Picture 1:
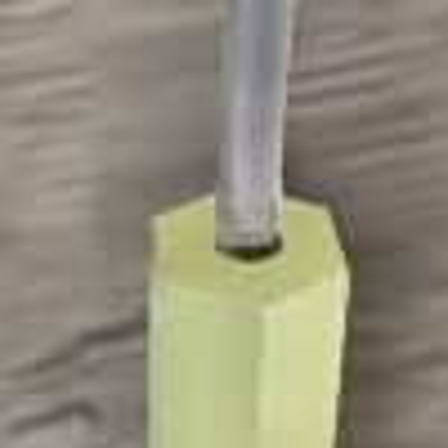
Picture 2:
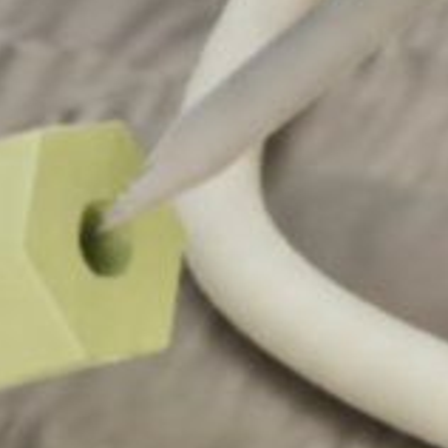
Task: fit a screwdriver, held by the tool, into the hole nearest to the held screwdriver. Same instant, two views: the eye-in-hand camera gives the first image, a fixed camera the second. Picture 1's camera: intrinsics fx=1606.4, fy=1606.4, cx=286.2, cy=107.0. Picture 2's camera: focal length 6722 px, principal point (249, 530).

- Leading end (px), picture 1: (245, 243)
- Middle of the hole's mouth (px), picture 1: (248, 243)
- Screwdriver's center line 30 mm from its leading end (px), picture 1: (258, 49)
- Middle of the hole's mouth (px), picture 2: (105, 238)
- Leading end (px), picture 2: (111, 216)
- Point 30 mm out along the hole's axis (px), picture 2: (395, 165)
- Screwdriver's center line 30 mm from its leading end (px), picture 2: (334, 34)
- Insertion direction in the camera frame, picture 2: [-0.78, 0.17, 0.61]
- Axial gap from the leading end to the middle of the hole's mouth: 1 mm
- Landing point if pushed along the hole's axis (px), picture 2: (99, 219)
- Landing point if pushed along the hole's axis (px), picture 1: (245, 252)

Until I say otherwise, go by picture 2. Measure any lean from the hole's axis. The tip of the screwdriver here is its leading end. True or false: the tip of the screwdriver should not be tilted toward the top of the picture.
False

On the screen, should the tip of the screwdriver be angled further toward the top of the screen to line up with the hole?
Yes

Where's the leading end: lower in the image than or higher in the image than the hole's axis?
Higher

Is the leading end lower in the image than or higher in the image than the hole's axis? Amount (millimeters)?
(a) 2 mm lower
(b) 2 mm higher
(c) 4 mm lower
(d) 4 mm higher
b

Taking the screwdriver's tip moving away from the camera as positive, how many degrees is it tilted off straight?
5.8°
